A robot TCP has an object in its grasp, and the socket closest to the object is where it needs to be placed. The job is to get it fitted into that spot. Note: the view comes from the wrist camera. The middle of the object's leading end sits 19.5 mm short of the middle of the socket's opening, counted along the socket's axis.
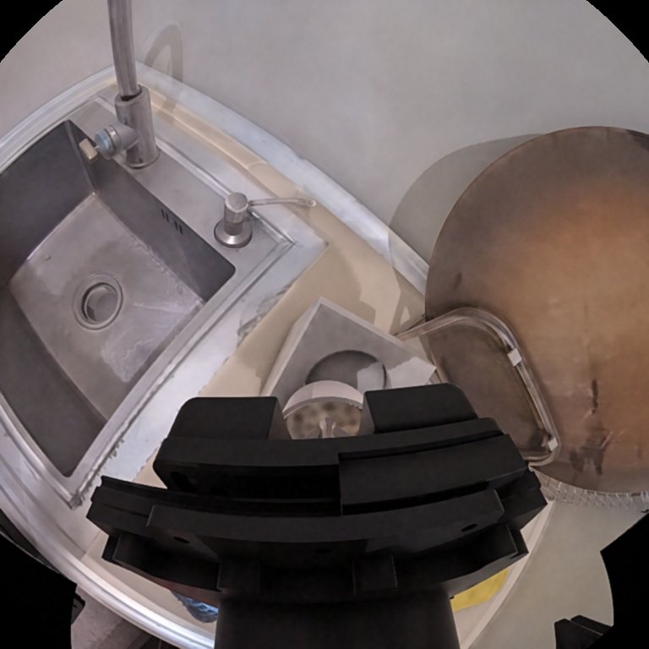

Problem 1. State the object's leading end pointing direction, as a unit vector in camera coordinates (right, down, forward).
[-0.02, -0.19, 0.98]

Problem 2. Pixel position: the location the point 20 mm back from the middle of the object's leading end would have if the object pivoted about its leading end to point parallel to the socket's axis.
(327, 438)

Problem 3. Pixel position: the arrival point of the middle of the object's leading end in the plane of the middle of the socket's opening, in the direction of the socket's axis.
(326, 405)

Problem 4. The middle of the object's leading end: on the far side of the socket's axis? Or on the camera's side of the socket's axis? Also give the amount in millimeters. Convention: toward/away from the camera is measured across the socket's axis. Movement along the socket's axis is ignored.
far side, 9 mm

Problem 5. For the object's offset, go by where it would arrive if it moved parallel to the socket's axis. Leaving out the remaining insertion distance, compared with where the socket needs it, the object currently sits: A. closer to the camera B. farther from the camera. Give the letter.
B

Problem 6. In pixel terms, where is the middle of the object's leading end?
(327, 420)

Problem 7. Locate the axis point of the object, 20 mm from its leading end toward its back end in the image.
(327, 437)
